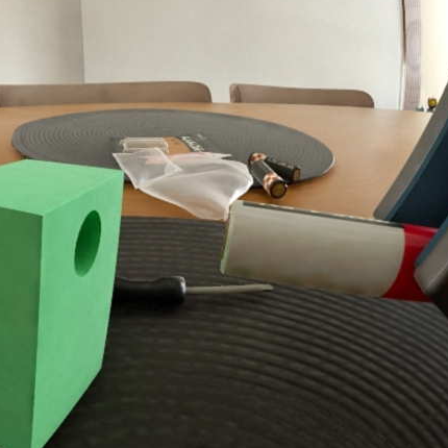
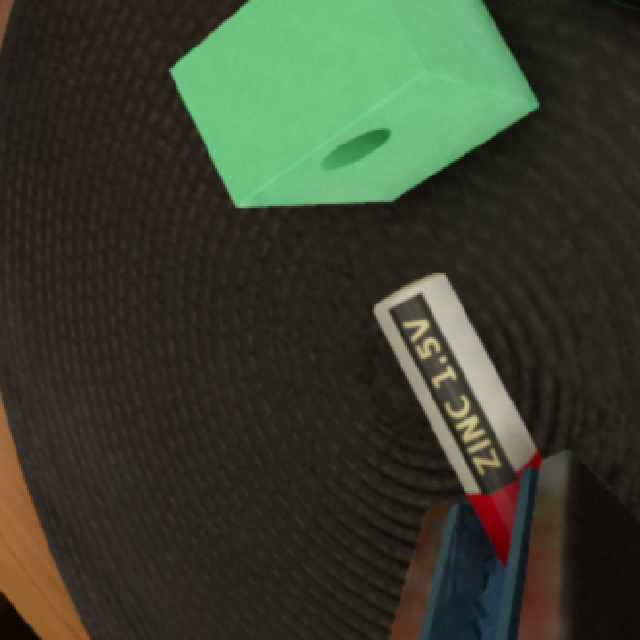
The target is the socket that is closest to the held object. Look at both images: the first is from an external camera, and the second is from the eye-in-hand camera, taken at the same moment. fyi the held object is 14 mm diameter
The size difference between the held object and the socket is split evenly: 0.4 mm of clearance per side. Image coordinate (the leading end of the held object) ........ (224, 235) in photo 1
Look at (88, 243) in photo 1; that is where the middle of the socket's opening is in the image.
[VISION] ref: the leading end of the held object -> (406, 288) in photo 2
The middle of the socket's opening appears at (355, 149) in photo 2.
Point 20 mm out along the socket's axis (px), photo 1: (179, 261)
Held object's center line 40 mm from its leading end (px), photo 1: (406, 262)
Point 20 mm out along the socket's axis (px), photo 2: (404, 243)
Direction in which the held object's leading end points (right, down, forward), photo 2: [-0.45, -0.88, 0.14]
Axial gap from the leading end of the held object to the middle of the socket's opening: 28 mm
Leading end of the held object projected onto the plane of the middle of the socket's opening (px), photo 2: (335, 149)
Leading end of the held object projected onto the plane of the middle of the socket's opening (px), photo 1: (90, 213)
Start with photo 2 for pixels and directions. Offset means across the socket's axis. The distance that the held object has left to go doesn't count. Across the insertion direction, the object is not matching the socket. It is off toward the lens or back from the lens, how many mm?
Toward the lens, 6 mm.
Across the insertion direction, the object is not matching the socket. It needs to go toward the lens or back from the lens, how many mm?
Back from the lens, 6 mm.
